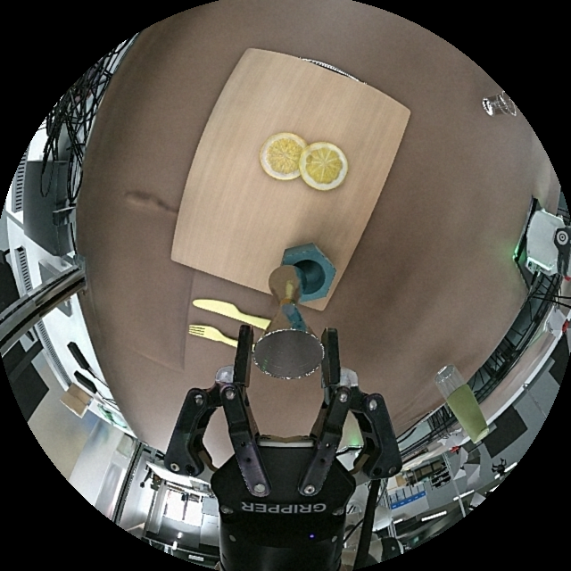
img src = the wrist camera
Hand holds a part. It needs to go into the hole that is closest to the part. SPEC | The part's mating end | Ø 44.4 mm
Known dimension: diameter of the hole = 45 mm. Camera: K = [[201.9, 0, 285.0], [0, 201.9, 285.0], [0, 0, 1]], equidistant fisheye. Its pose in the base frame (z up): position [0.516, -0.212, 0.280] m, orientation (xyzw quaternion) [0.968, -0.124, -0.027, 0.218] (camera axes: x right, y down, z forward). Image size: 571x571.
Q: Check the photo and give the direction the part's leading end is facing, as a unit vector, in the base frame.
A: [0.00, 0.00, -1.00]
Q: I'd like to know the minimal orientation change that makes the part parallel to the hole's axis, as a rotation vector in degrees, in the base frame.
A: [0, 0, 0]
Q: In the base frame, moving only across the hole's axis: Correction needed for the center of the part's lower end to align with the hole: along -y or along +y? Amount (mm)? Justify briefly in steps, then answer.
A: Move right ≈ 22.7 mm, along [0.99, -0.11, 0.00]
Move farther from the camera ≈ 0.3 mm, along [-0.11, -0.99, 0.00]
y: 22.7 × -0.11 + 0.3 × -0.99 = -2.8 mm
Answer: 2.8 mm -y
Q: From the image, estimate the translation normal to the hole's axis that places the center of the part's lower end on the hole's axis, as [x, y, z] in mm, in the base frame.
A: [22.5, -2.8, 0.0]
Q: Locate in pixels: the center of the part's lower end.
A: (287, 283)
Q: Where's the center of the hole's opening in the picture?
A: (306, 277)
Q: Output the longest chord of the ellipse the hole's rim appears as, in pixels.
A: 38
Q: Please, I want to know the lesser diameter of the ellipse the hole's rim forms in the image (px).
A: 35
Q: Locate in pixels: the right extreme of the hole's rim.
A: (325, 275)
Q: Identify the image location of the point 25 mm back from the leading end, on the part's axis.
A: (287, 293)
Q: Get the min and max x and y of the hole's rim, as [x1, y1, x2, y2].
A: [287, 259, 325, 294]
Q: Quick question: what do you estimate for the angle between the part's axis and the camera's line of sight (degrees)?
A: 25
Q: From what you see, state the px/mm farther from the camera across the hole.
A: 0.8
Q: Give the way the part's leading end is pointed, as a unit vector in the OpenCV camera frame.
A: [0.00, -0.43, 0.90]
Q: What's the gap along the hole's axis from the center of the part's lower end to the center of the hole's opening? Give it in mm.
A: Unclear at this size: probably 0 to 18 mm. A closer look would settle it.
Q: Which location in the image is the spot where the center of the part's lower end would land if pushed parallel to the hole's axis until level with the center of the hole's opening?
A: (287, 280)
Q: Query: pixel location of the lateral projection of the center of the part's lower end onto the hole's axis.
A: (307, 280)
